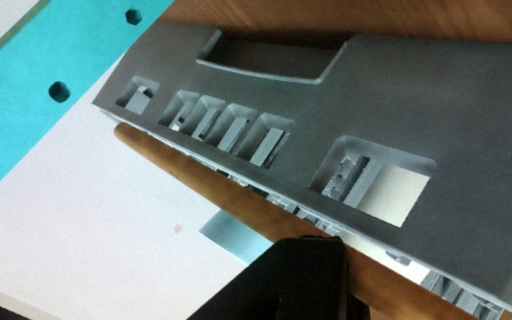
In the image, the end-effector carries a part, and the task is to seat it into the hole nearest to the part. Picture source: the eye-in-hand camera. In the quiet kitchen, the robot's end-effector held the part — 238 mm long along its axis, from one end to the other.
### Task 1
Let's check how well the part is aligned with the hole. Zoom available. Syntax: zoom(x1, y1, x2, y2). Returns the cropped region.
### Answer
zoom(10, 20, 180, 190)
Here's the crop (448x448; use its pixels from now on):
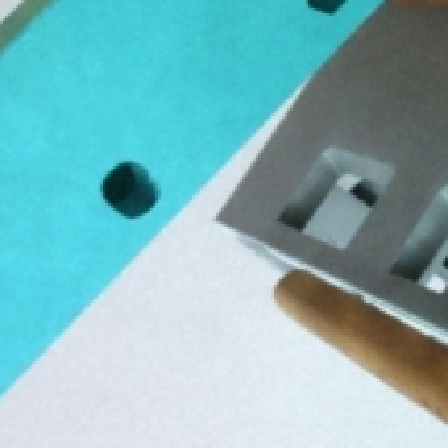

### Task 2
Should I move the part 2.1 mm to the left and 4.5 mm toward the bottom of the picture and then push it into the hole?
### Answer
Not yet. That move goes the wrong way. Shift the part 2.1 mm to the left and 4.5 mm toward the top of the picture. Then push it straight in.

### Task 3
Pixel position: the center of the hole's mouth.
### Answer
(130, 190)

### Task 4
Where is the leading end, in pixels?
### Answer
(296, 293)

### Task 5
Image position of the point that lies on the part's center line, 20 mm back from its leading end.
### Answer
(345, 323)

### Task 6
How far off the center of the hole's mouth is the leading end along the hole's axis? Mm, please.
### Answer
Unclear from nearly end-on: probably 63 to 93 mm. A side view would help.

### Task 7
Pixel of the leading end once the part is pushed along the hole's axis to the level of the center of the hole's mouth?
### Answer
(144, 213)

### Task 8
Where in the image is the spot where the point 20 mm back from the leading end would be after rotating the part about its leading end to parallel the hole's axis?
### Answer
(347, 320)
